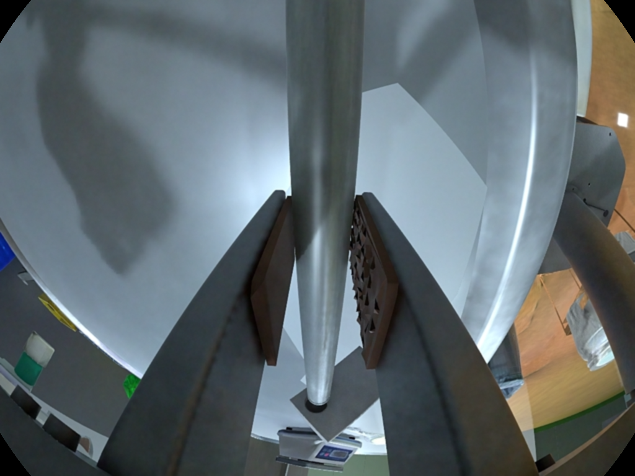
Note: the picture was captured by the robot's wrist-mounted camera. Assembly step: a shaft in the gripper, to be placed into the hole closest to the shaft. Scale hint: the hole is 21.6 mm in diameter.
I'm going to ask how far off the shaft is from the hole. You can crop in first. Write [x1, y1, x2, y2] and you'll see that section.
[270, 340, 370, 440]
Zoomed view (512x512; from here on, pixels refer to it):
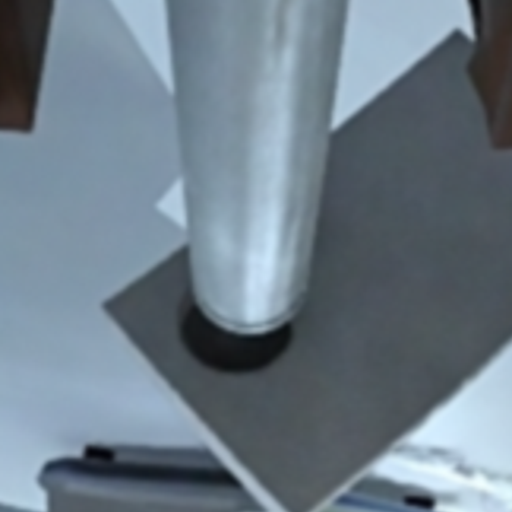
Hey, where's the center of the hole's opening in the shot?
(236, 318)
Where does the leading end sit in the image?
(249, 283)
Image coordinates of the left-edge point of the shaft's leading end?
(192, 282)
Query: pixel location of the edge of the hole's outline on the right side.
(295, 318)
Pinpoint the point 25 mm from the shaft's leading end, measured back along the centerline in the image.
(250, 237)
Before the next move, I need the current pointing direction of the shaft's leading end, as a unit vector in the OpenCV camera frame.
[0.00, 0.79, 0.61]
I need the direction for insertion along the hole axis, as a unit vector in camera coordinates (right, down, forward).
[-0.01, 0.77, 0.63]
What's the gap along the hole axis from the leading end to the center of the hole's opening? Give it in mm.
Unclear when looking along the axis: about 8 to 35 mm. A side view would settle it.
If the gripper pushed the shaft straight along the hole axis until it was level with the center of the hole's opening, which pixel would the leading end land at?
(248, 309)
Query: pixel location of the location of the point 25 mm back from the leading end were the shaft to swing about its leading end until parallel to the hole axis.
(251, 241)
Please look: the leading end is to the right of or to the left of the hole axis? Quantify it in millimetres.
2 mm right
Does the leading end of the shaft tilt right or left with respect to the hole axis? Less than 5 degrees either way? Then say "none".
none
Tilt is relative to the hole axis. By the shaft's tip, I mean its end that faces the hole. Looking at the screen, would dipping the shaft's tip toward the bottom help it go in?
No
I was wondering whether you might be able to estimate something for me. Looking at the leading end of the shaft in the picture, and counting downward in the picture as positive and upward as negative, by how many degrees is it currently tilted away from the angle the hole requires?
+2°
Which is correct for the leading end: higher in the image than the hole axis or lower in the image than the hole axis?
Higher
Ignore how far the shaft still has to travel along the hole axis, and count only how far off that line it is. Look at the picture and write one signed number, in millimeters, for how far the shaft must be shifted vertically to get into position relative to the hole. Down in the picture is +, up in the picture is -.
+2 mm
